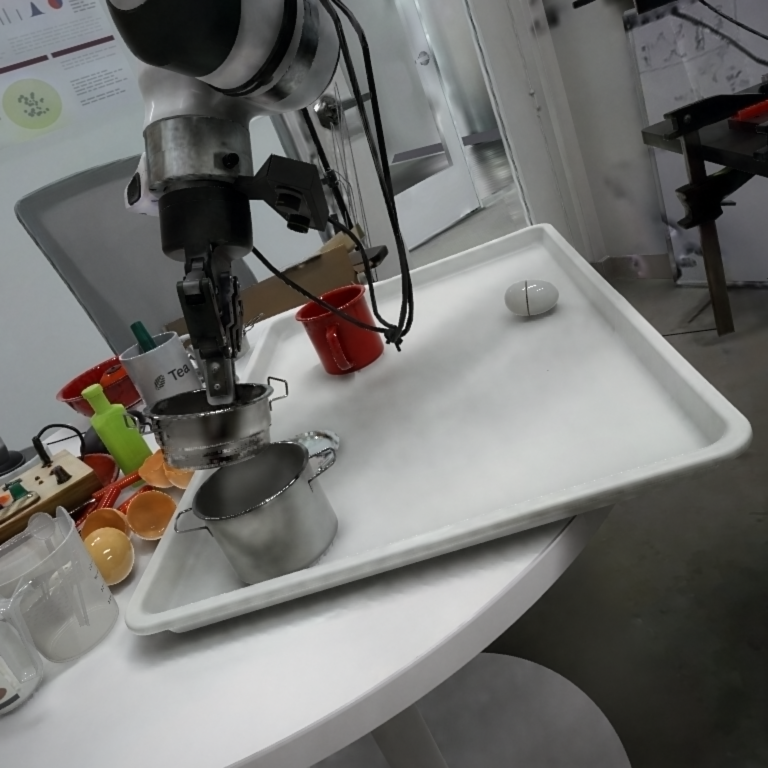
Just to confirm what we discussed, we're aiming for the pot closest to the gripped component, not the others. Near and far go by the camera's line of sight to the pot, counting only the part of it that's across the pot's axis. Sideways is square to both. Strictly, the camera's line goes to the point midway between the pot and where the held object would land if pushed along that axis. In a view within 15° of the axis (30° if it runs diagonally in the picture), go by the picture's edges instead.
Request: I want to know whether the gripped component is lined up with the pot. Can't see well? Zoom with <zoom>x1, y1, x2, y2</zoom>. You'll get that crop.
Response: <zoom>130, 330, 360, 560</zoom>
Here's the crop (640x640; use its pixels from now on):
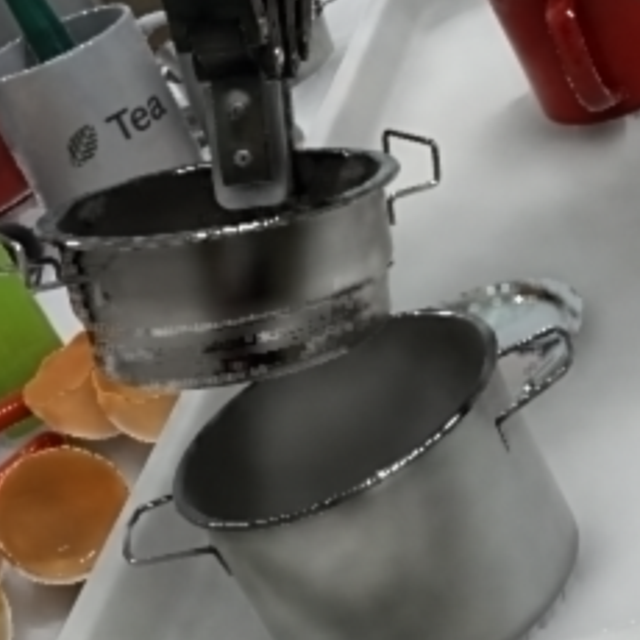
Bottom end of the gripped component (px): [247, 343]
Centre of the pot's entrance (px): [334, 410]
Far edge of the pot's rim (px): [301, 354]
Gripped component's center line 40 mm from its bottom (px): [222, 207]
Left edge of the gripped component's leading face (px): [101, 375]
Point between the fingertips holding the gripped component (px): [259, 207]
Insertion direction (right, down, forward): [0.36, 0.85, 0.39]
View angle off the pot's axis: 65 degrees
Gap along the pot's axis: 17 mm
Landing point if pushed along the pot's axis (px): [274, 390]
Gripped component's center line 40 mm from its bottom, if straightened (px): [181, 225]
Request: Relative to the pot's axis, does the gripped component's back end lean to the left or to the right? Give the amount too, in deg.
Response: Right, 17 degrees
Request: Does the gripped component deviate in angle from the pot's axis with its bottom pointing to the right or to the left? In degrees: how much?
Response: Left, 17 degrees
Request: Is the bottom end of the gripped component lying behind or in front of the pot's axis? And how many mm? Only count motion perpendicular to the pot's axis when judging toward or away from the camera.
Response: Behind, 32 mm
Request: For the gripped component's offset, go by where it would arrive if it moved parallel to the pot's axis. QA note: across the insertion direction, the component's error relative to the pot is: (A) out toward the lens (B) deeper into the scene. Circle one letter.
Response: B
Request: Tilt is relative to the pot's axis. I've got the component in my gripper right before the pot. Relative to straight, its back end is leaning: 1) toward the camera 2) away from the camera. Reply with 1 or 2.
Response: 2
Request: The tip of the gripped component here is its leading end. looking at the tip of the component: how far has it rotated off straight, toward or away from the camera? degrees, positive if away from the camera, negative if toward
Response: -6°
